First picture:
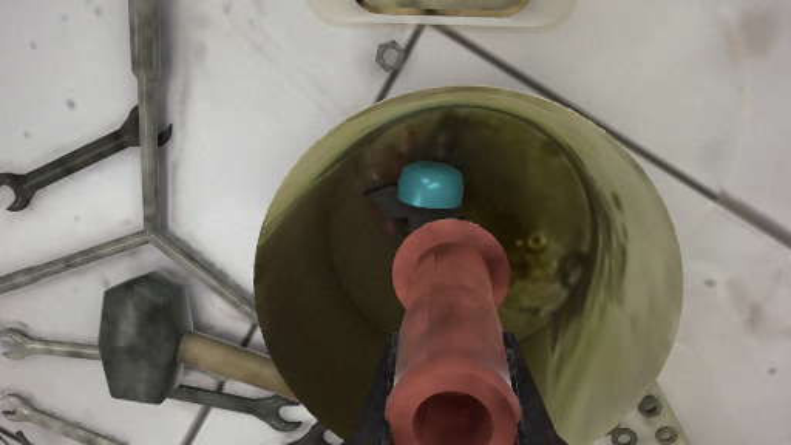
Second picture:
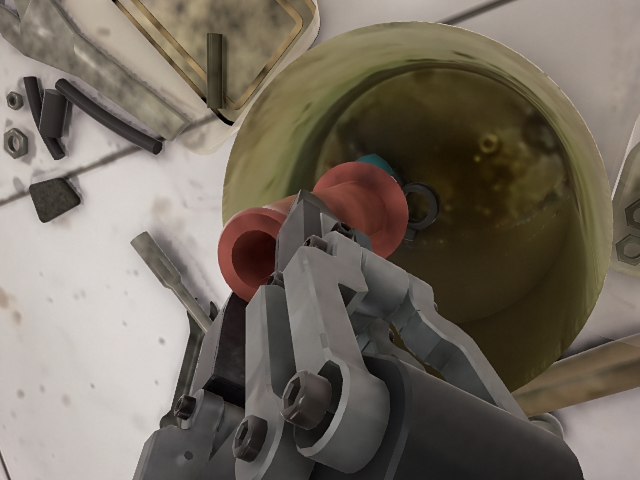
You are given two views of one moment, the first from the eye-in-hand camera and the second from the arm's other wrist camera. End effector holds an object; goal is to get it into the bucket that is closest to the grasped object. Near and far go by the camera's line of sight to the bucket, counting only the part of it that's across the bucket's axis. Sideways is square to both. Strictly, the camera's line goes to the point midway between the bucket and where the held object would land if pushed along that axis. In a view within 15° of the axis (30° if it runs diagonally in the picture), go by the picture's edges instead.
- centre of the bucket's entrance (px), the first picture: (457, 304)
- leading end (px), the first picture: (450, 272)
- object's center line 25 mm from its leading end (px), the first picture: (450, 301)
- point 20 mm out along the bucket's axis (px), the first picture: (458, 329)
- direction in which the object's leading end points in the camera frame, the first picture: [0.10, -0.27, 0.96]
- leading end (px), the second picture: (358, 213)
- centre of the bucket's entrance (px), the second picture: (390, 230)
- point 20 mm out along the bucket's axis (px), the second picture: (376, 240)
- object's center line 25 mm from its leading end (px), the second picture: (337, 223)
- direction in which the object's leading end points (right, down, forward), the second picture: [0.39, -0.19, 0.90]
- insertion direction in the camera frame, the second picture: [0.39, -0.21, 0.90]
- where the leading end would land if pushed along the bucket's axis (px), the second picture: (361, 211)
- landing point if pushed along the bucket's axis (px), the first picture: (450, 269)
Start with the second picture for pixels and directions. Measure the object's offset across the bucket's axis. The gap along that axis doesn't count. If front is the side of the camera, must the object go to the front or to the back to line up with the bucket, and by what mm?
To the front, 7 mm.
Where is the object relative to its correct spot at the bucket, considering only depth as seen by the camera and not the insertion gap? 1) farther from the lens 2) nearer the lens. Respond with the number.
1
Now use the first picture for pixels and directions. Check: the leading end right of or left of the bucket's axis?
left
